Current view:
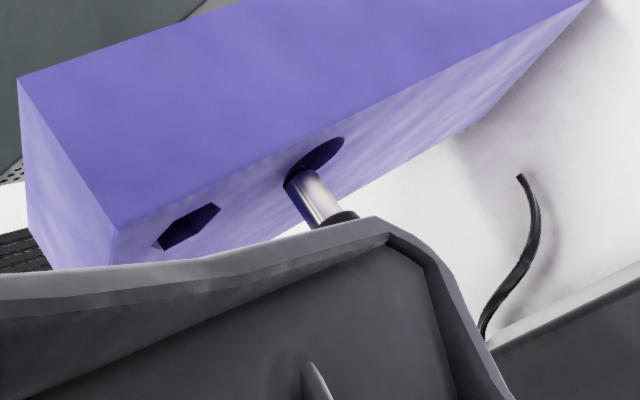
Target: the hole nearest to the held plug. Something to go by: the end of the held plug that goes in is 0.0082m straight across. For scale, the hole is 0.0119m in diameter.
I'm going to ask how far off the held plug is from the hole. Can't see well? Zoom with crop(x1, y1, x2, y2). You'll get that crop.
crop(210, 100, 410, 300)
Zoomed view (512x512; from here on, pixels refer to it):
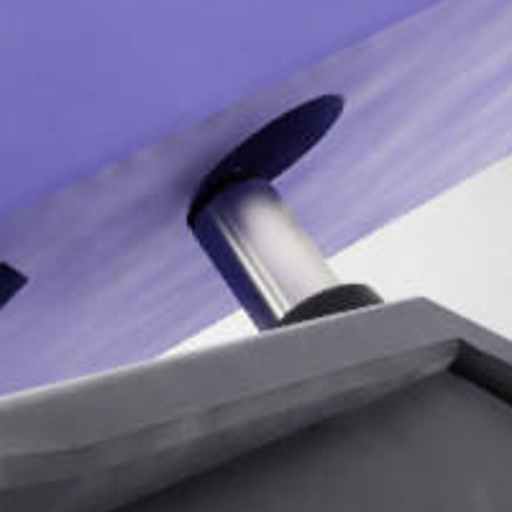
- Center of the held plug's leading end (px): x=223, y=196
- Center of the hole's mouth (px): x=266, y=155
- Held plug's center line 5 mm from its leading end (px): x=266, y=259
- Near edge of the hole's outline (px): x=252, y=134
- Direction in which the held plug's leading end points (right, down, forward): [-0.52, -0.75, 0.42]
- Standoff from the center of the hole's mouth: 1.6 mm
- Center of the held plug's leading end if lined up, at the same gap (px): x=281, y=175
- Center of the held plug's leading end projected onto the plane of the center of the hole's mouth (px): x=208, y=175

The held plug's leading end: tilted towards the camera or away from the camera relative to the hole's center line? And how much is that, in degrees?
Away, 12.9 degrees

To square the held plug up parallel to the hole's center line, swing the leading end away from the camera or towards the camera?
Towards

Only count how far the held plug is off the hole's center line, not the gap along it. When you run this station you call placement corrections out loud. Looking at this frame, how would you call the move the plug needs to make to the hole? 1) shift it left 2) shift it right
2

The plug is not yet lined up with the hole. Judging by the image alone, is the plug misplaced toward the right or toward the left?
Toward the left

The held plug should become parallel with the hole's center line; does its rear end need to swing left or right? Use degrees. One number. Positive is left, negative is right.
-1.3

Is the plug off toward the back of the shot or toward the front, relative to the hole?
Toward the front

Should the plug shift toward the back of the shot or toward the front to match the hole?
Toward the back
